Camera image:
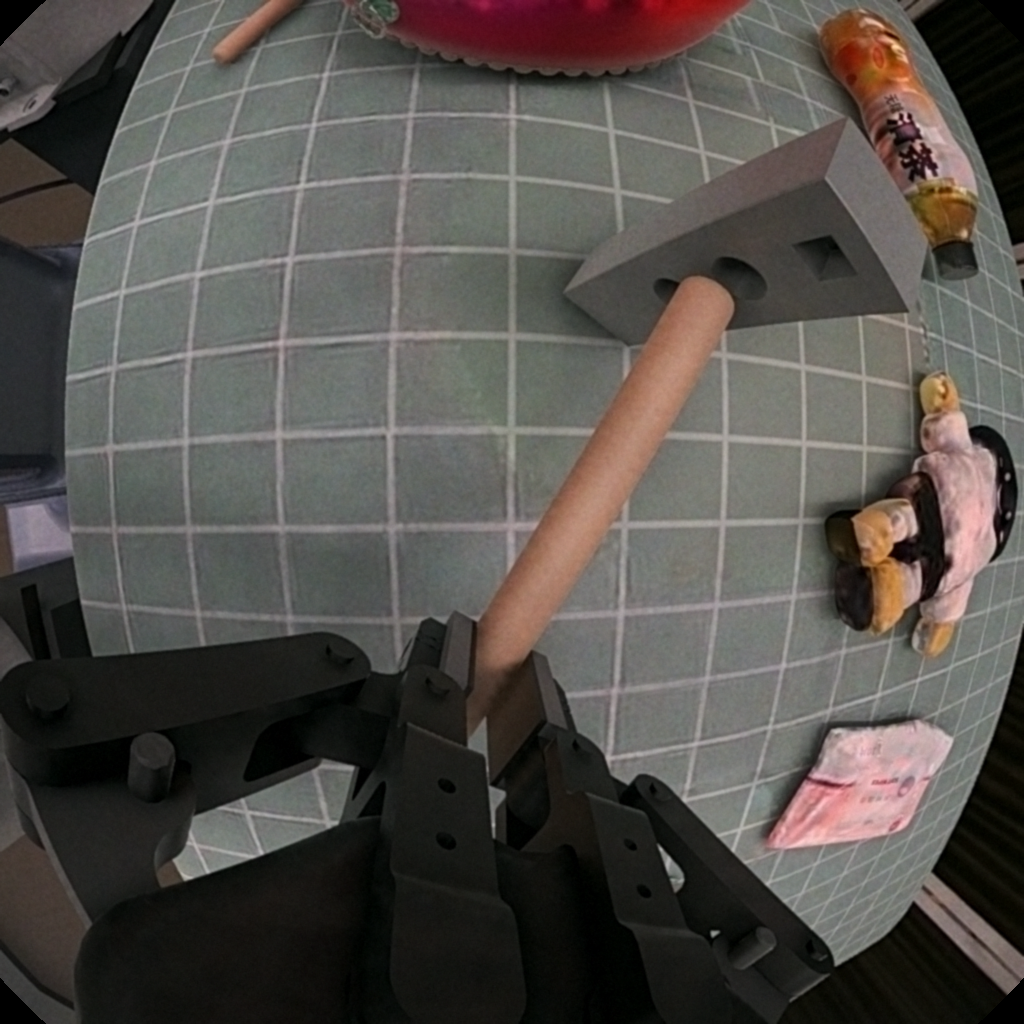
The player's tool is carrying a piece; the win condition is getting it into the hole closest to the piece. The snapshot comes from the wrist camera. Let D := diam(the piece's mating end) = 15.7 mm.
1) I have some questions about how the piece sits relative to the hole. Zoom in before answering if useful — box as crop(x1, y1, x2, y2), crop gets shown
crop(540, 150, 830, 440)
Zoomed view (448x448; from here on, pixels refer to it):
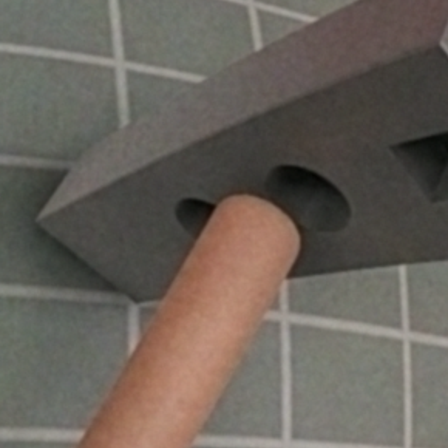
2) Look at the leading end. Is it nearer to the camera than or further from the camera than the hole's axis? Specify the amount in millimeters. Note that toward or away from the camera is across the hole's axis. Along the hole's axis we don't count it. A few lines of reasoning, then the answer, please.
Leading end at (265, 215), hole at (307, 199)
Gap along the axis ≈ 5.8 mm
Pushed straight in, it lands at (278, 193)
Its miss has a component of 9.5 px further from the camera
Scale that way ≈ 3.2 px/mm
Offset = 9.5 / 3.2 = 3.0 mm
Answer: Further, 3.0 mm
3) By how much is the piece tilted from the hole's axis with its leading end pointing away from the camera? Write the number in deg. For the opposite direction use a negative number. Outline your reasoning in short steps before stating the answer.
If it were straight, the piece would be seen about 57° from end-on
It's seen about 62° from end-on
Its tail end leans 62 - 57 = 5° further from the camera, so its leading end points nearer to the camera
Answer: -5
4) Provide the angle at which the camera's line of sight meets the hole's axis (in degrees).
54°
